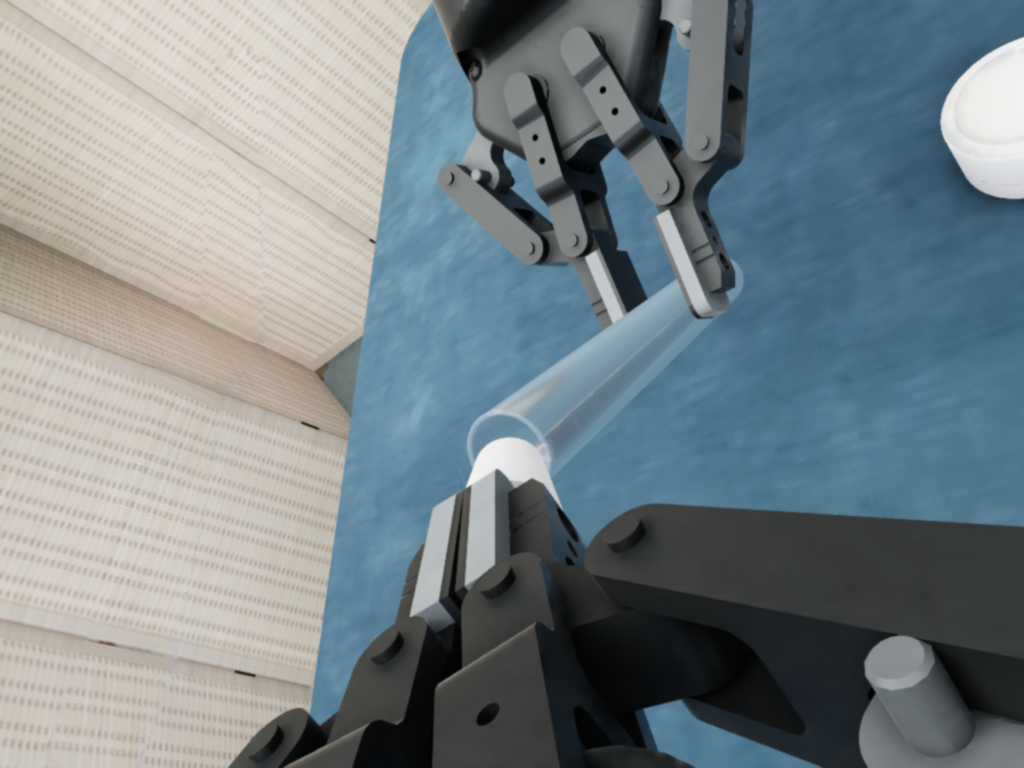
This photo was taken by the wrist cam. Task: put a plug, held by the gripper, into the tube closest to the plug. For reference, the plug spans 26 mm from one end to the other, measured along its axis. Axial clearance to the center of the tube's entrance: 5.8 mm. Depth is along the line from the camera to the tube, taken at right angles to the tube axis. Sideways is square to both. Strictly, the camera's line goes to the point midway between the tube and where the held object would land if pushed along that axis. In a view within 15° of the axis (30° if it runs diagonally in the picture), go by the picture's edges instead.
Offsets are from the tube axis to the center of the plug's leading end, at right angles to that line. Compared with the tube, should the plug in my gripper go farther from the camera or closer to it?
It should go farther from the camera.
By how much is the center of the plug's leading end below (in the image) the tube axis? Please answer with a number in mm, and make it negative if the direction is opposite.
3
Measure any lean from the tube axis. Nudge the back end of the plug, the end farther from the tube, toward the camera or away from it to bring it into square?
Away from it
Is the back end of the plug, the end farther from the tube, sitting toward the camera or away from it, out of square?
Toward the camera
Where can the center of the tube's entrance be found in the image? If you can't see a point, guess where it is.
(507, 455)
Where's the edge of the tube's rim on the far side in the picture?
(482, 476)
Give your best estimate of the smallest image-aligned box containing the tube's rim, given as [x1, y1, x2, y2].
[471, 416, 544, 493]
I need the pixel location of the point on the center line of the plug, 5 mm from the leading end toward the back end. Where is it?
(509, 479)
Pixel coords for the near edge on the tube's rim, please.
(533, 432)
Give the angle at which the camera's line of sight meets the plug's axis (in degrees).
26.0
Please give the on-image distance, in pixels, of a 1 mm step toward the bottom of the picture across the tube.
4.5
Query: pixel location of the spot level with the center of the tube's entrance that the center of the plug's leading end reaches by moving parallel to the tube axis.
(521, 458)
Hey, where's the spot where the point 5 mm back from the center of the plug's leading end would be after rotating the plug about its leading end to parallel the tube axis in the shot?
(498, 477)
